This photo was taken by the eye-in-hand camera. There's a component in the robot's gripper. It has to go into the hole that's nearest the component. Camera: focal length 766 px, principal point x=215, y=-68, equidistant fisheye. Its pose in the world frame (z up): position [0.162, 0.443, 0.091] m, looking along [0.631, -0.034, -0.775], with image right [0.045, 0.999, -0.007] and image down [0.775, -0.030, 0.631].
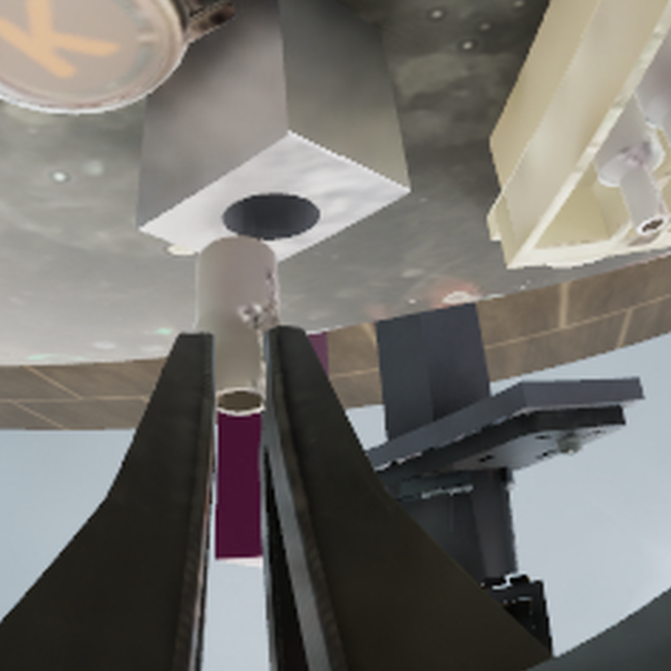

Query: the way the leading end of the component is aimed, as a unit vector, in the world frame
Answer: [0.22, -0.01, -0.98]
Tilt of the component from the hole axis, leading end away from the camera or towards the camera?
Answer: Away
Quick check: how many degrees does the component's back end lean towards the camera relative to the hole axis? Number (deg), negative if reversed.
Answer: 13
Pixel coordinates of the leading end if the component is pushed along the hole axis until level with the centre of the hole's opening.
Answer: x=236, y=228
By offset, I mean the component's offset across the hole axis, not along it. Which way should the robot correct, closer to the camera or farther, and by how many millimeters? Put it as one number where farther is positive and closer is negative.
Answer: -3.1 mm
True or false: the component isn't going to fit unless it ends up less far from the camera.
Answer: True
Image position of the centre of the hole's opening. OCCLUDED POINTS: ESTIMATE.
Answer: x=271, y=218
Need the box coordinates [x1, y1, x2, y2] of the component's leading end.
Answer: [196, 233, 276, 282]
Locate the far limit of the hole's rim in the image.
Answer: x=270, y=240
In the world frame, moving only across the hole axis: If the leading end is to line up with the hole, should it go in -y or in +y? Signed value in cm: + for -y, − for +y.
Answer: -0.53
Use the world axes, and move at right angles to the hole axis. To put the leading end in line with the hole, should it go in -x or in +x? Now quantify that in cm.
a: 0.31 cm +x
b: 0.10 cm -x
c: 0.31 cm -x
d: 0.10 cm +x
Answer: c
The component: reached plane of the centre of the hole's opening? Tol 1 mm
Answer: No
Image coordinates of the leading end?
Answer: x=236, y=259
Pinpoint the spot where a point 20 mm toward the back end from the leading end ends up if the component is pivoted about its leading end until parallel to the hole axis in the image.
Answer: x=238, y=383
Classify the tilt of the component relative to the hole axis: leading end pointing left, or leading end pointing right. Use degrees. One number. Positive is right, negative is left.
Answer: -1
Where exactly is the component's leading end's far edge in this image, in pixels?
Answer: x=238, y=282
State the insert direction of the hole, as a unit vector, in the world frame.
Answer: [0.00, 0.00, -1.00]
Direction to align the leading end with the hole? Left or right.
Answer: Right
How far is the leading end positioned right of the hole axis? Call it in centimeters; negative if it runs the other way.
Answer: -0.53
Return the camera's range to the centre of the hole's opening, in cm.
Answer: 11.8 cm
